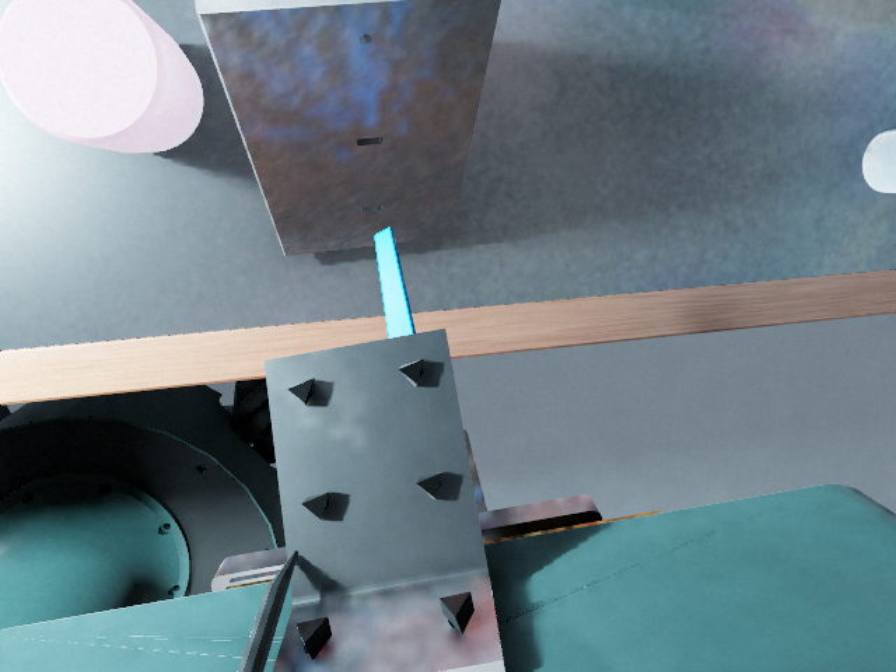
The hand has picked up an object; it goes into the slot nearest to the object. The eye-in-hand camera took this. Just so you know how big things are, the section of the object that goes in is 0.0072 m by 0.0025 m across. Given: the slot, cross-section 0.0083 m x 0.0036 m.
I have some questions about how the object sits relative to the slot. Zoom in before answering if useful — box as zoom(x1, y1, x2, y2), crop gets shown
zoom(270, 110, 530, 370)
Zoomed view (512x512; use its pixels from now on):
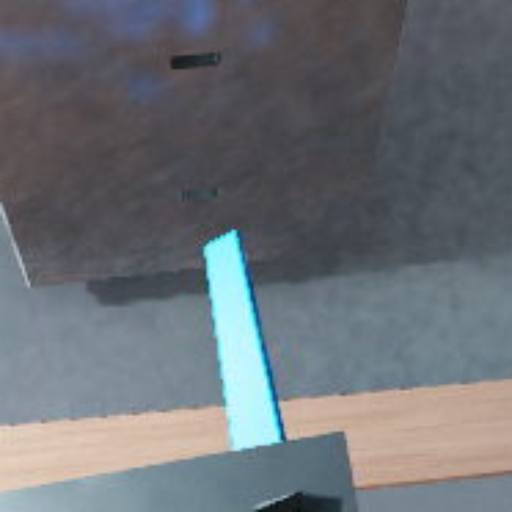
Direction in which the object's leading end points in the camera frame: [-0.19, -0.97, 0.18]

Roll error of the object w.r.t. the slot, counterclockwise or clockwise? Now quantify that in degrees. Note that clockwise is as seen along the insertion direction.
Counterclockwise, 26 degrees

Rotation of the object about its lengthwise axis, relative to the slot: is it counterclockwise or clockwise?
Counterclockwise
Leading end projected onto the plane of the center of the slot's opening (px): (196, 74)
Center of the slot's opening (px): (195, 61)
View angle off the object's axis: 69 degrees

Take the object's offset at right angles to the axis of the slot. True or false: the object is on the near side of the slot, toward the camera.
False

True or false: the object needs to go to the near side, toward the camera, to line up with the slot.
True

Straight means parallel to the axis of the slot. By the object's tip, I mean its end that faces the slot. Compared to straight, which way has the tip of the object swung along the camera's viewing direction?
Toward the camera
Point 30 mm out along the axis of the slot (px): (222, 227)
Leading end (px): (222, 236)
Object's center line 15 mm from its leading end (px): (238, 326)
